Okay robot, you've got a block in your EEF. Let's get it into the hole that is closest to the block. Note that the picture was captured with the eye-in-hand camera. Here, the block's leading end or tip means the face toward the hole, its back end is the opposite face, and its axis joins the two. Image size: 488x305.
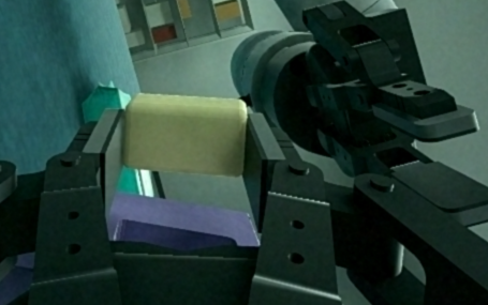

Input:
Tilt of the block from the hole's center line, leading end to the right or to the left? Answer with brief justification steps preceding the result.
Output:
Leading end at [183, 165]
20 mm back along its center line: [184, 112]
If it were straight, that would be at [192, 111]
The difference has a component of 7.4 px to the left
At about 2.75 px/mm, that's 7.4 / 2.75 = 2.7 mm
Its back end leans asin(2.7 / 20) = 8° that way, so its leading end points to the right
=> Right

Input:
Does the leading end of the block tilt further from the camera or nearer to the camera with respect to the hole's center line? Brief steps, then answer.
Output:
Leading end at [183, 165]
20 mm back along its center line: [184, 112]
If it were straight, that would be at [192, 111]
The difference has a component of 1.8 px nearer to the camera
At about 0.56 px/mm, that's 1.8 / 0.56 = 3.2 mm
Its back end leans asin(3.2 / 20) = 9° that way, so its leading end points further from the camera
=> Further

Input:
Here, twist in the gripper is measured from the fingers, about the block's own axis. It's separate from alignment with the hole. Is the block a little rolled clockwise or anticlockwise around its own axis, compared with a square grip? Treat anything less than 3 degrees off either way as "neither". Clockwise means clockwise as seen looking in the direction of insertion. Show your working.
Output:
Across its leading end, its midline runs from [127, 161] to [241, 170]
Square in the fingers, that would run from [126, 163] to [241, 167]
So it's rolled about 6° clockwise
=> Clockwise

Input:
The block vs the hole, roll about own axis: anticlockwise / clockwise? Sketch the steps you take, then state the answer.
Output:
Across its leading end, its midline runs from [127, 161] to [241, 170]
Matched to the hole, that would run from [125, 164] to [241, 166]
So it's rolled about 7° clockwise
=> Clockwise

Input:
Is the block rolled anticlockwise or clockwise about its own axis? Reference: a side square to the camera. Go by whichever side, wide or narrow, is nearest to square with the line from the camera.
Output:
Clockwise
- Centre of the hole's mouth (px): [177, 240]
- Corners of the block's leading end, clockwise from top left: [131, 152], [241, 160], [242, 180], [122, 170]
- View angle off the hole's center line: 63 degrees
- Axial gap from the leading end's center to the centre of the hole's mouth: 26.8 mm
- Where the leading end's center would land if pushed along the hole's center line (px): [171, 239]
